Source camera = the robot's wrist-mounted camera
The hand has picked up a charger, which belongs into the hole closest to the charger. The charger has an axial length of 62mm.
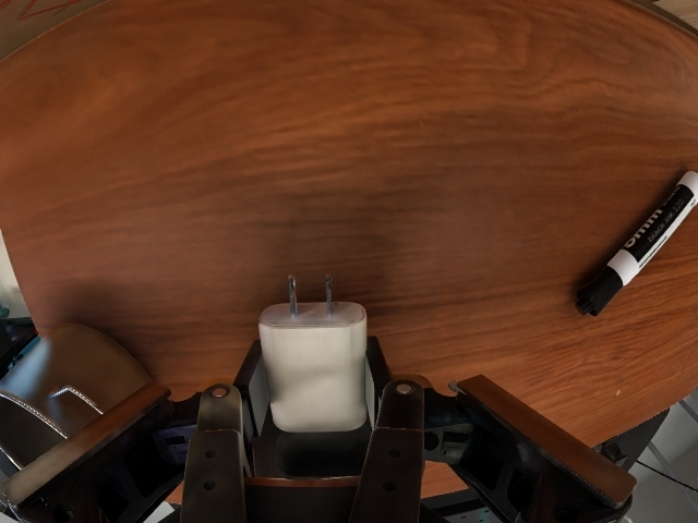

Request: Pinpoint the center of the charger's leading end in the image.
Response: (319, 414)
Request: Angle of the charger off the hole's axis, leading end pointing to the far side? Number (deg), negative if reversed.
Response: -8
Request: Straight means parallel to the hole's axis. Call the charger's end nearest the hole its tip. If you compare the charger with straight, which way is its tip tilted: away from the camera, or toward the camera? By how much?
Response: Toward the camera, 8 degrees
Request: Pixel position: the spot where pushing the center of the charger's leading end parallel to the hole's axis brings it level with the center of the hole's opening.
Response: (320, 419)
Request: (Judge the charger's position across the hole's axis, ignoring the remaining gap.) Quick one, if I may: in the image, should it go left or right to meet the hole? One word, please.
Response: right
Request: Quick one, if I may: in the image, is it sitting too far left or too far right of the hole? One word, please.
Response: left
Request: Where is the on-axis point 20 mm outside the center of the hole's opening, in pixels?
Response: (325, 416)
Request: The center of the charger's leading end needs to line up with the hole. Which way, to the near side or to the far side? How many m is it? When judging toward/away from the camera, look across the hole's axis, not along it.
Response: 0.0162 m to the near side
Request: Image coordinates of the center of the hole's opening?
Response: (328, 448)
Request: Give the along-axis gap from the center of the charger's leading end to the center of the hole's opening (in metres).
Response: 0.0036
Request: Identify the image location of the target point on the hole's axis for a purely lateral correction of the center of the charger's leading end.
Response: (327, 443)
